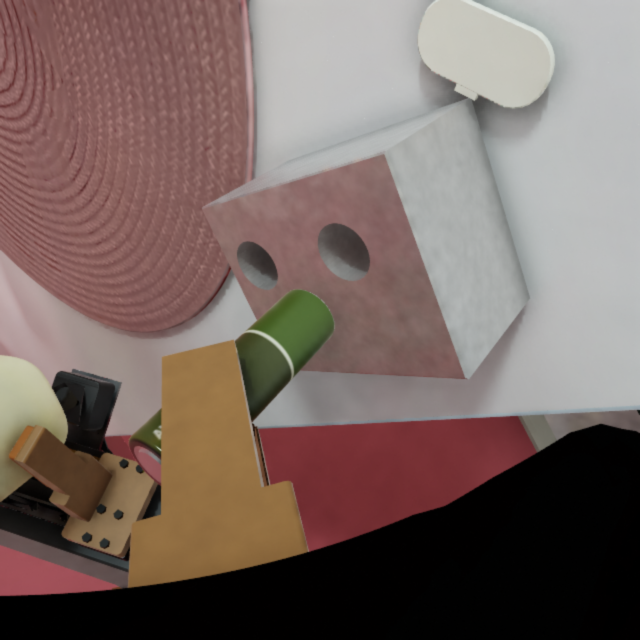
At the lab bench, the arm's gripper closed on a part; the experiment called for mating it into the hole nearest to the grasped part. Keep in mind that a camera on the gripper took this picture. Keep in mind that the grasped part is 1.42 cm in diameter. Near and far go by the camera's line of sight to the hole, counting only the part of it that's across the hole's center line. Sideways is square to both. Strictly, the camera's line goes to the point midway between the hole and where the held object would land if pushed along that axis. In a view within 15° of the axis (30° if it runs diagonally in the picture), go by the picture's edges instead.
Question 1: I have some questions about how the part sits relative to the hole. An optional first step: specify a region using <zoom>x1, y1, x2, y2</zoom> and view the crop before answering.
<zoom>220, 120, 550, 450</zoom>
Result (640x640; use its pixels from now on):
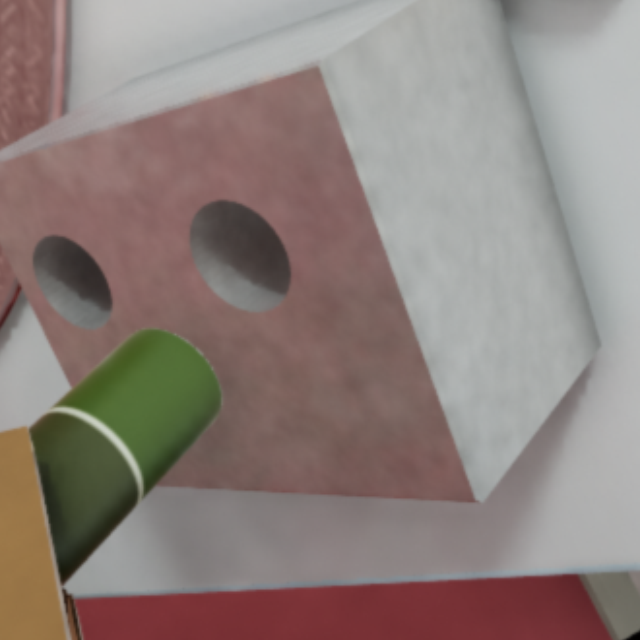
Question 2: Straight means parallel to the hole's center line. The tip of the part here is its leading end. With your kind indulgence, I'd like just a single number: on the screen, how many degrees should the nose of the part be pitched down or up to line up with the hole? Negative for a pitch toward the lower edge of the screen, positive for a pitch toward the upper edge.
-4.0°
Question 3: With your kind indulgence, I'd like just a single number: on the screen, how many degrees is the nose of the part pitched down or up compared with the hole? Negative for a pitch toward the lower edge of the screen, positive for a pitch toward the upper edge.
+4.0°
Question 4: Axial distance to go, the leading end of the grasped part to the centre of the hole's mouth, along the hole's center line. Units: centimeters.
2.1 cm
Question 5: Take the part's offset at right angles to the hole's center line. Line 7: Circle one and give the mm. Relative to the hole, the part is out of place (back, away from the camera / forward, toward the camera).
Forward, toward the camera, 2 mm
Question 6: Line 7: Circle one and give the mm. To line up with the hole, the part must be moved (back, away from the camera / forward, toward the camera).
Back, away from the camera, 2 mm
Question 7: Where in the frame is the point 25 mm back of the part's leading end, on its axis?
[48, 501]
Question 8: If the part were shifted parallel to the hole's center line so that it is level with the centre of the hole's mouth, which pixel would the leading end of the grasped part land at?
[278, 288]
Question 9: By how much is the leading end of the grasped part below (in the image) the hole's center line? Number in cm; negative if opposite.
0.6
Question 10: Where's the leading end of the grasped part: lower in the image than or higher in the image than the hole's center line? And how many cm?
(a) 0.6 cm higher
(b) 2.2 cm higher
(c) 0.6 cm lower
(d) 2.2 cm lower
c
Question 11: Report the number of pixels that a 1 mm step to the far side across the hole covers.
5.3
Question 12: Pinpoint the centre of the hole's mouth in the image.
[238, 257]
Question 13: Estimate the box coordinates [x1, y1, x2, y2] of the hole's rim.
[189, 200, 290, 311]
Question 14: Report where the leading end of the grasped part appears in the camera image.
[181, 369]
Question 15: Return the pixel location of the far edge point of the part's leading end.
[155, 389]
